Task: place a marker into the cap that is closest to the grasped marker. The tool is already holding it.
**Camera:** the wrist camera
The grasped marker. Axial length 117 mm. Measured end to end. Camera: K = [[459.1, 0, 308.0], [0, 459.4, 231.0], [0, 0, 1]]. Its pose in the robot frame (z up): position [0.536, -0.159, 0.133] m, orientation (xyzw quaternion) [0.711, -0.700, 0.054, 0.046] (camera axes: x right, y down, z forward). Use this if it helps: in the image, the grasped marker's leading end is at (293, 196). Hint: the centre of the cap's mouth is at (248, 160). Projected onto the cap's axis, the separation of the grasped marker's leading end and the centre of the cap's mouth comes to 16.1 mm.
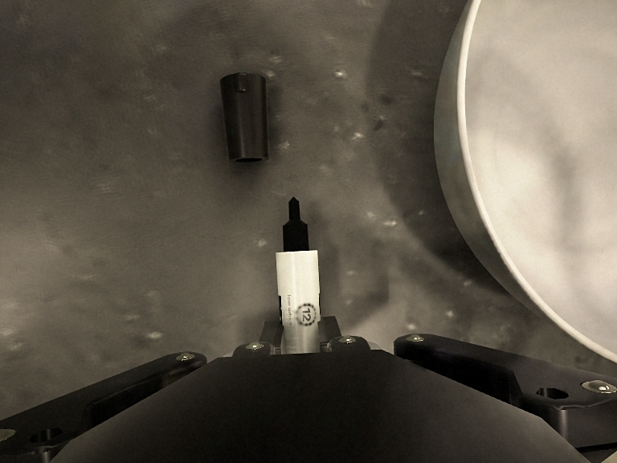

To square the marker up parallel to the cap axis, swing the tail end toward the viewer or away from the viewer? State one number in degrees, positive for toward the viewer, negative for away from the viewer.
-3

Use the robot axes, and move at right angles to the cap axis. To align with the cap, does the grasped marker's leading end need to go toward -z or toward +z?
-z

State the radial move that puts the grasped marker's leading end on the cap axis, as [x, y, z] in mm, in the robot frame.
[-1.3, 15.5, -9.8]

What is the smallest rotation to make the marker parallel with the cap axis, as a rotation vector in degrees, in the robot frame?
[0, -3, 1]

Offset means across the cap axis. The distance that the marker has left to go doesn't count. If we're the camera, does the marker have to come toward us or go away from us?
away from us

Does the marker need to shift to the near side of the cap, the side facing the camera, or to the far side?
far

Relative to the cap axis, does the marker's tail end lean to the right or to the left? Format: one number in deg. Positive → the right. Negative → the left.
-1

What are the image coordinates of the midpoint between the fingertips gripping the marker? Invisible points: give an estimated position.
(301, 345)

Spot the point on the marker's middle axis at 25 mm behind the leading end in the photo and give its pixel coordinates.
(297, 262)

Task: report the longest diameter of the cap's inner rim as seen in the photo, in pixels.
27 px

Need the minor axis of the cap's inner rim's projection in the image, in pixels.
4 px

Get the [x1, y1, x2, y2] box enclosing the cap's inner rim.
[235, 157, 262, 162]

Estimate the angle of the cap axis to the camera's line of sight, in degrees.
81 degrees

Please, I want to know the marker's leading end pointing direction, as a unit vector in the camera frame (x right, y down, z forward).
[-0.06, -1.00, 0.05]

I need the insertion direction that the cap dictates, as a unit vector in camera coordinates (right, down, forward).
[-0.07, -1.00, -0.01]

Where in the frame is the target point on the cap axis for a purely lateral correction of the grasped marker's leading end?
(252, 200)

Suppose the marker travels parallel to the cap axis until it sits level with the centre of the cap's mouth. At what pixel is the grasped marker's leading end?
(290, 154)

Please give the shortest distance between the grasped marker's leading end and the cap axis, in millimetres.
18.3 mm
